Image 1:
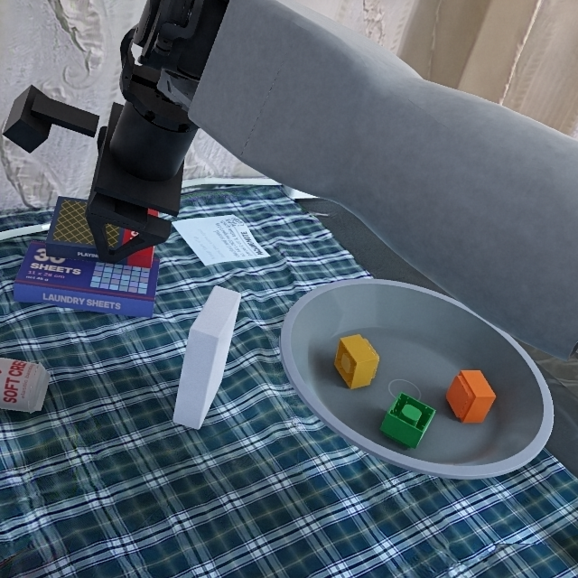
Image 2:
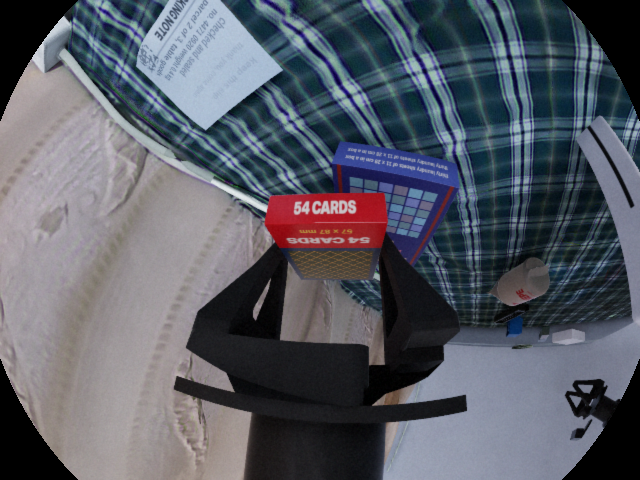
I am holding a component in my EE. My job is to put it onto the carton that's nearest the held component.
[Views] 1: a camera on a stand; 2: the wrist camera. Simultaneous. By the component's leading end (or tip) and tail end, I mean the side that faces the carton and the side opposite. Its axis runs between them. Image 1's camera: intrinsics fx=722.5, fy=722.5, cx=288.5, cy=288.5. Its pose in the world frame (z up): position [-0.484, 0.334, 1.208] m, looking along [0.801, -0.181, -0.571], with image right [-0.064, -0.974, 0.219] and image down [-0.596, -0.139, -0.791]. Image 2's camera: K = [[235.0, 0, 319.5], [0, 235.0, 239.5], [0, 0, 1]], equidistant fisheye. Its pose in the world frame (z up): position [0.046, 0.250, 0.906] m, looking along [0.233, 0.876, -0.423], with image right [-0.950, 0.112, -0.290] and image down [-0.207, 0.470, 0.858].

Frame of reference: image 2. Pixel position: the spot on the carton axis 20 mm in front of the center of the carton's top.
[378, 258]

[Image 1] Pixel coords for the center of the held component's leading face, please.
[103, 238]

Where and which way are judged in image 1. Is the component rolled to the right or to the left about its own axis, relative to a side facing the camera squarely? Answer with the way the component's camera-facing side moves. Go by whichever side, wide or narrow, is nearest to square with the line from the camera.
Left

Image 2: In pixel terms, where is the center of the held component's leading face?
[332, 234]

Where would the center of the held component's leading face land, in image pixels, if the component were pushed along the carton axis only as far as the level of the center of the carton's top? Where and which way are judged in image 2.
[337, 219]

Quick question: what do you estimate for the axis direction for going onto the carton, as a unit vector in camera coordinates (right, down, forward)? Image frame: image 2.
[0.29, -0.86, 0.42]

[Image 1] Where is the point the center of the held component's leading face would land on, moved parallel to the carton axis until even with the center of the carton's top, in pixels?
[102, 250]

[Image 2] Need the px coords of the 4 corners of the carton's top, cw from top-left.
[330, 162], [460, 188], [410, 272], [339, 256]

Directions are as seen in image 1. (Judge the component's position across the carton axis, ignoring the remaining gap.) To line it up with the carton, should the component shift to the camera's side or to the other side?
the camera's side

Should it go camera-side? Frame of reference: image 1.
Yes.

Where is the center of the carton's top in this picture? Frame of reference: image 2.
[383, 232]

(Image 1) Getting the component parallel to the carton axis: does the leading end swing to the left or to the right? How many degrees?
Left, 3 degrees

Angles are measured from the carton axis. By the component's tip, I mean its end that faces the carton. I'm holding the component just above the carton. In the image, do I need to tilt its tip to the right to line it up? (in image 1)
No

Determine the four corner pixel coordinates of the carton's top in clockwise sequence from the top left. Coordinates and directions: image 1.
[31, 239], [160, 258], [154, 302], [12, 283]

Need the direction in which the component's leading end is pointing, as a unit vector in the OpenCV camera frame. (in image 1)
[-0.20, 0.63, 0.75]

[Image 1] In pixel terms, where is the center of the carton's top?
[91, 269]

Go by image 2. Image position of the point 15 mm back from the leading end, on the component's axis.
[332, 255]

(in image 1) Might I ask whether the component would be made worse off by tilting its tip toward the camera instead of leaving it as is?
No

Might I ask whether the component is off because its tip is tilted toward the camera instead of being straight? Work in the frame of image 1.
No
